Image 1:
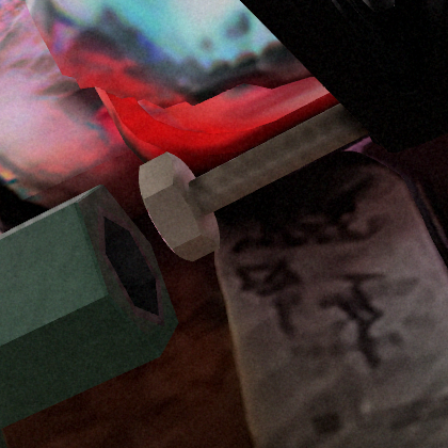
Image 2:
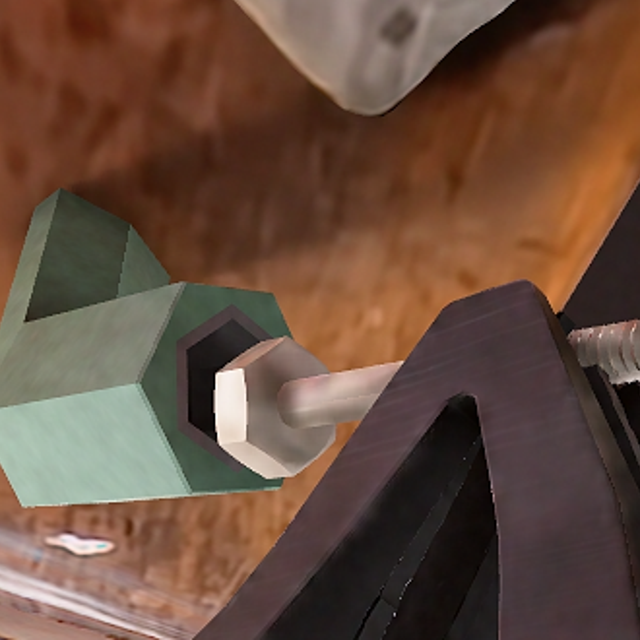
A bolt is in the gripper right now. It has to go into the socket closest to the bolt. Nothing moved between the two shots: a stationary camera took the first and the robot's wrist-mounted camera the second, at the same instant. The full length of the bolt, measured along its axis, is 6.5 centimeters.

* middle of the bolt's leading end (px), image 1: (162, 216)
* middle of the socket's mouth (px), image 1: (131, 266)
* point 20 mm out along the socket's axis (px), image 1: (241, 214)
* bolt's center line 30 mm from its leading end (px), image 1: (334, 128)
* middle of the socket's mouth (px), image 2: (234, 386)
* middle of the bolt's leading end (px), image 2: (260, 410)
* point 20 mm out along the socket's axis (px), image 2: (343, 368)
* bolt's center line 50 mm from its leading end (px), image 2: (599, 356)
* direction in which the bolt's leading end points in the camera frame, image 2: [-0.74, 0.19, 0.65]
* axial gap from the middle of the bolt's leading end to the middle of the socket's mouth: 8.9 mm
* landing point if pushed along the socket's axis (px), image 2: (213, 416)
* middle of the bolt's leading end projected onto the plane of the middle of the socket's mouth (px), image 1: (113, 240)

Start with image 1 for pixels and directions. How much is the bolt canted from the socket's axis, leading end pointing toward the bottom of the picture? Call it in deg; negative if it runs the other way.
+1

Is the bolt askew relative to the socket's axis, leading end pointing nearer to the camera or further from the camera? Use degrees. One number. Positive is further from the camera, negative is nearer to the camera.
-1

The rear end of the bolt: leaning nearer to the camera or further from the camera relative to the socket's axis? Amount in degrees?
further, 1°

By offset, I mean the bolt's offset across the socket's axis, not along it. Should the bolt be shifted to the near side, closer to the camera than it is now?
No

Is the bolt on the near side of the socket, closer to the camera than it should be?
Yes

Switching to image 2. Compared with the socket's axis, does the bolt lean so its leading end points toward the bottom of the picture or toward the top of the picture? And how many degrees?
down, 1°
